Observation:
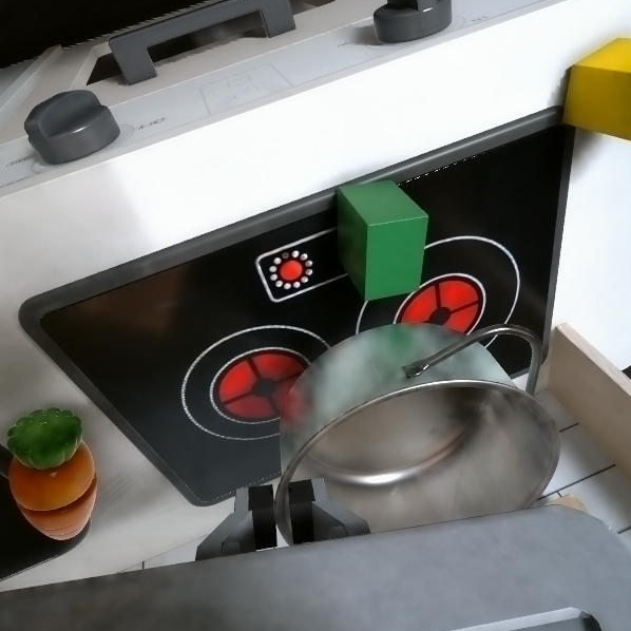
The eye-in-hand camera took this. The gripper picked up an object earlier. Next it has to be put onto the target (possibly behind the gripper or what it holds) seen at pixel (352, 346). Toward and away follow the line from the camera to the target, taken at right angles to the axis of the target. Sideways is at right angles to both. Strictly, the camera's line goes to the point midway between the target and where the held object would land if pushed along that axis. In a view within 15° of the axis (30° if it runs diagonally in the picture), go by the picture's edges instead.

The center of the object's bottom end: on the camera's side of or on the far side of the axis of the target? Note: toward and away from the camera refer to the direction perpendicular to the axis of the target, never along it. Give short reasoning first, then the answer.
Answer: Leading end at (388, 405), target at (352, 346)
Gap along the axis ≈ 49.3 mm
Pushed straight on, it lands at (355, 343)
Its miss has a component of 2.0 px towards the camera
Scale that way ≈ 1.2 px/mm
Offset = 2.0 / 1.2 = 1.7 mm
Answer: camera's side

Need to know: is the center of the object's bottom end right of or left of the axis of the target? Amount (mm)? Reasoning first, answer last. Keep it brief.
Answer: Leading end at (388, 405), target at (352, 346)
Gap along the axis ≈ 49.3 mm
Pushed straight on, it lands at (355, 343)
Its miss has a component of 4.2 px right
Scale that way ≈ 1.72 px/mm
Offset = 4.2 / 1.72 = 2.4 mm
Answer: right, 2.4 mm

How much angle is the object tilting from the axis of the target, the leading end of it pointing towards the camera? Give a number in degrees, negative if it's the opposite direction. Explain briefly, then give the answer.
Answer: Leading end at (388, 405)
50 mm back along its center line: (420, 489)
If it were straight, that would be at (433, 491)
The difference has a component of 6.8 px towards the camera
At about 1.11 px/mm, that's 6.8 / 1.11 = 6.1 mm
Its tail end leans asin(6.1 / 50) = 7° that way, so its leading end points away from the camera
Answer: -7

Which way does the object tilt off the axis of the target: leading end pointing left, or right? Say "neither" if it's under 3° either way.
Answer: right
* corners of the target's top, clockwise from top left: (32, 319), (568, 120), (540, 363), (202, 504)
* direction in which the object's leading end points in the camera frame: [-0.18, -0.55, 0.81]
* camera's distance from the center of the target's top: 27.1 cm
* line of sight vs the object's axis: 47°
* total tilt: 9°
